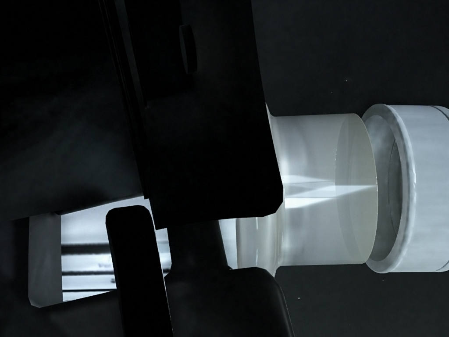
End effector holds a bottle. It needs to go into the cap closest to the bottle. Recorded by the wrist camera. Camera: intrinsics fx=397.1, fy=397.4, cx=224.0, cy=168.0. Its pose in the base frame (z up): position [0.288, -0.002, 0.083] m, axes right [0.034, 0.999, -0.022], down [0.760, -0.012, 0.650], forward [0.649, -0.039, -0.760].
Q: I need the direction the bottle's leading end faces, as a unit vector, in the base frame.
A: [-0.03, 1.00, -0.01]

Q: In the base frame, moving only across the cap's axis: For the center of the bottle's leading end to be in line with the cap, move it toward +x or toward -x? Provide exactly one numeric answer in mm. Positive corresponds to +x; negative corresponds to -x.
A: 1.9

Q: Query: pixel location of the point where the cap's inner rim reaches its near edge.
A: [403, 187]

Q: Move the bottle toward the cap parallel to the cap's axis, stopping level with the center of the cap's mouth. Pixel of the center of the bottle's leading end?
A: [376, 187]

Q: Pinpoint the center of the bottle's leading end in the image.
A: [353, 187]

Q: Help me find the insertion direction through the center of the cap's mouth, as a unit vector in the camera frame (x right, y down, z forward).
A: [1.00, 0.00, -0.02]

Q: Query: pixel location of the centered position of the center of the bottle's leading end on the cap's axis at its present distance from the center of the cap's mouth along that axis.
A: [349, 187]

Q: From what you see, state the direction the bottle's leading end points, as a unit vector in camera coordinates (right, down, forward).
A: [1.00, -0.04, -0.05]

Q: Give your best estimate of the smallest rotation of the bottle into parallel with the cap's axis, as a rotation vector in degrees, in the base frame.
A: [0, 0, -3]

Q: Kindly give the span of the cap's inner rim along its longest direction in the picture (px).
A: 146 px

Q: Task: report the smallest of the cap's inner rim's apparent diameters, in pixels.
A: 52 px

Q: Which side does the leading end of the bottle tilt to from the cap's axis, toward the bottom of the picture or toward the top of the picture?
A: up

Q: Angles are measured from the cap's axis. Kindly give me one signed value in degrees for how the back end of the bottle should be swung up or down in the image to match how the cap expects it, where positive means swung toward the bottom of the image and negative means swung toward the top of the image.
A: -2°

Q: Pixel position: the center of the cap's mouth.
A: [372, 187]

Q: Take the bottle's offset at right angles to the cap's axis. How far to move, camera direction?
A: 2.9 mm away from the camera.

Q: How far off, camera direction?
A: 2.9 mm too close to the camera.

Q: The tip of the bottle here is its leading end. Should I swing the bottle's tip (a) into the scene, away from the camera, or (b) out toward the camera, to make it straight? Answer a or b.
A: a

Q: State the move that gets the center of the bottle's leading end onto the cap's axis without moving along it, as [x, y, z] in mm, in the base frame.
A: [1.9, -0.1, -2.2]

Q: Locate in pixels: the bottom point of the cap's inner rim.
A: [373, 260]
